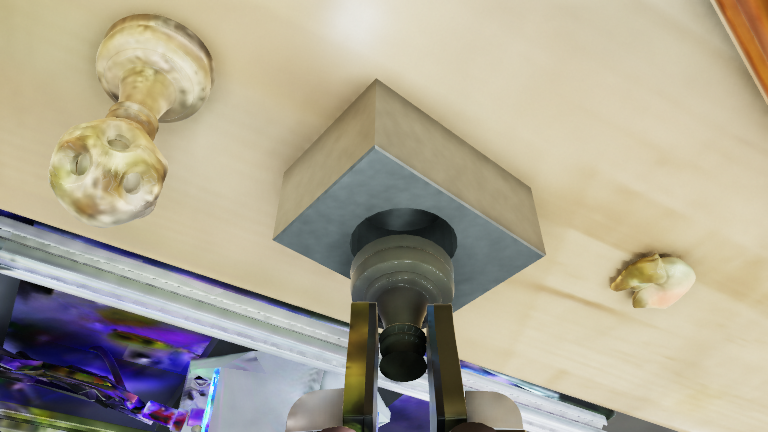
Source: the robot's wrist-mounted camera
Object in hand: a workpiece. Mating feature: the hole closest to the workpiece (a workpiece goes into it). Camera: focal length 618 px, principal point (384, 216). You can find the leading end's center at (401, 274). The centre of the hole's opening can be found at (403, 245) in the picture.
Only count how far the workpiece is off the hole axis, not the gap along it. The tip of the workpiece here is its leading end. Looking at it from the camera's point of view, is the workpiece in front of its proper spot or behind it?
behind
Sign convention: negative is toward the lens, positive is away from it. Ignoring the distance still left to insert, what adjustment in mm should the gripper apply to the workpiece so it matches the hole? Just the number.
-4.6
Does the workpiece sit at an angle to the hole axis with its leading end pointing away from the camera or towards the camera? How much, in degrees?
9° away
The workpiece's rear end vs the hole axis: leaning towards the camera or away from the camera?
Towards
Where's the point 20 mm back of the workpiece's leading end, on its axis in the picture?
(402, 324)
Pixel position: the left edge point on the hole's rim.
(349, 246)
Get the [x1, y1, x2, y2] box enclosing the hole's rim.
[349, 207, 457, 278]
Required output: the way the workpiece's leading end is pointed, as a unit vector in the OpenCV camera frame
[0.01, -0.61, 0.79]
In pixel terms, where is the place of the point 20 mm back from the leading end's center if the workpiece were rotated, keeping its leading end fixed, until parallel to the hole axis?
(402, 331)
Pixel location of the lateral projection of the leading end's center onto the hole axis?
(403, 264)
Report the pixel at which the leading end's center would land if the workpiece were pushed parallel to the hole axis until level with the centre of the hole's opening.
(401, 255)
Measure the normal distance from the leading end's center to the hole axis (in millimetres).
4.7
